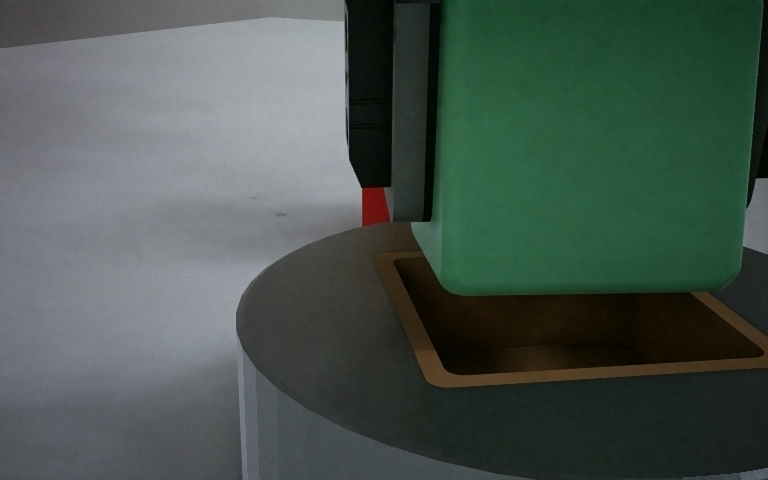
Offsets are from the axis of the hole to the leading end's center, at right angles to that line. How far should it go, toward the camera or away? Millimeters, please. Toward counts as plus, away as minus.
+3 mm
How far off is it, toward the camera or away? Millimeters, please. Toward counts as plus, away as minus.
-3 mm
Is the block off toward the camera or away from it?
away
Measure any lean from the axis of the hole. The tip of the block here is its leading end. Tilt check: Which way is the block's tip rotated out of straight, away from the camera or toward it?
The tip is rotated 6.6° toward the camera.
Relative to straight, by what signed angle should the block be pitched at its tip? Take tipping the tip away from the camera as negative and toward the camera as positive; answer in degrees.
-6.6°
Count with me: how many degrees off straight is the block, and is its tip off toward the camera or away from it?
6.6 degrees, toward the camera.
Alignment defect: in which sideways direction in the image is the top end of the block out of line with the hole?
Left
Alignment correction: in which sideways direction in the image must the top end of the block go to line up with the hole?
Right
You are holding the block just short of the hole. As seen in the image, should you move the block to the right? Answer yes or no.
Yes
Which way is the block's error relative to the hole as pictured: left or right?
Left
